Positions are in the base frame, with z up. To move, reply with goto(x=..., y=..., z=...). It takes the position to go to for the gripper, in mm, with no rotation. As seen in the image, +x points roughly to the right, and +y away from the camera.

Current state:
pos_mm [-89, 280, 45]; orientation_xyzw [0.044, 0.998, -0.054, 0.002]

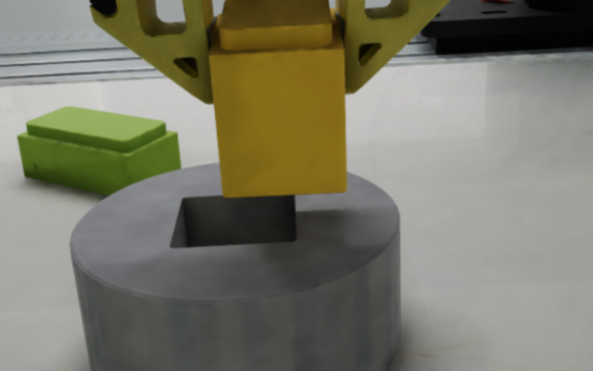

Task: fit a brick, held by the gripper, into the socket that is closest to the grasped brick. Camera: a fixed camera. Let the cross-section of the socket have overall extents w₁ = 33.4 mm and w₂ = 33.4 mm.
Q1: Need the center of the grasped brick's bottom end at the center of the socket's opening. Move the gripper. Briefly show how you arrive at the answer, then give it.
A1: Now at [-89, 280, 45]
Move by [-14, 4, -15]
x: -89 - 14 = -103
y: 280 + 4 = 284
z: 45 - 15 = 30
Answer: goto(x=-103, y=284, z=30)
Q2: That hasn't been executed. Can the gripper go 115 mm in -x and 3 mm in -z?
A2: goto(x=-204, y=280, z=42)
